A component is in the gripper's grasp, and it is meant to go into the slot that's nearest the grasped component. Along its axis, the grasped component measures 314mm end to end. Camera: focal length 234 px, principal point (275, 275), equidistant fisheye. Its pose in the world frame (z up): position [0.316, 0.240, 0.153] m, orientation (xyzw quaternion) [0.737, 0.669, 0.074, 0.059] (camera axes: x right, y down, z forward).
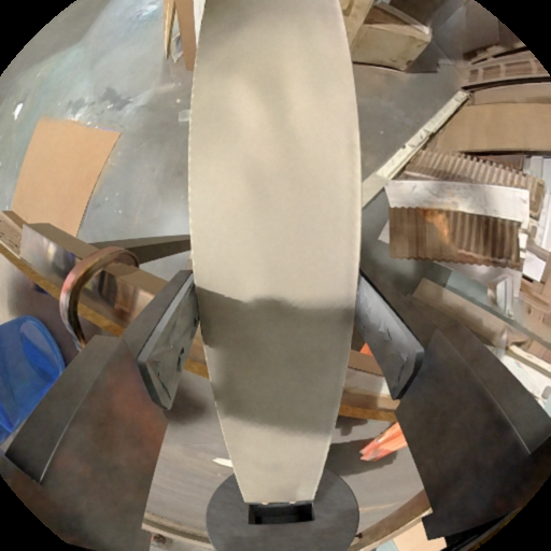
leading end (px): (278, 499)
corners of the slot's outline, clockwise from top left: (249, 504), (312, 500), (315, 520), (248, 524)
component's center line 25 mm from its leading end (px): (278, 488)
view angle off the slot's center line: 21°
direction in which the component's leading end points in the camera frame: [0.01, 0.96, 0.26]

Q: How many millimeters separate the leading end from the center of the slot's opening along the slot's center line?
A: Can't tell exactly from this far: roughly 15 to 37 mm. A closer look would settle it.
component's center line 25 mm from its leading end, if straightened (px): (275, 486)
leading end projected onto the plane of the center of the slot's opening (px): (281, 508)

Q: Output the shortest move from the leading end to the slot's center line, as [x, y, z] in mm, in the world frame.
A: [0.0, -0.3, 5.1]

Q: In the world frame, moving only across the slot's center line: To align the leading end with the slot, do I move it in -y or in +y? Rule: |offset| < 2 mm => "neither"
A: neither

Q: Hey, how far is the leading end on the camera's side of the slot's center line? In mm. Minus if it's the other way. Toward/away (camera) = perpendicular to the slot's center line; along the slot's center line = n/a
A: -5

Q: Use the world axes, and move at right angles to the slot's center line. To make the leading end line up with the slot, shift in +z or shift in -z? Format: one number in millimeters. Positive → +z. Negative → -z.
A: +5

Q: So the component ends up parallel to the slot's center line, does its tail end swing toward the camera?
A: no

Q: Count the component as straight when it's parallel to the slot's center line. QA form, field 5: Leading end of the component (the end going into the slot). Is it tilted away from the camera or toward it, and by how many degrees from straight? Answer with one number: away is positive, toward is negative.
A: 5°

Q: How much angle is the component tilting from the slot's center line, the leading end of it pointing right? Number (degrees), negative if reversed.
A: -4

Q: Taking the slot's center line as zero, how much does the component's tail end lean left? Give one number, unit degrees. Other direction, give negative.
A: -4

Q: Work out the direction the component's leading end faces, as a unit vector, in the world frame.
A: [0.99, -0.08, -0.08]
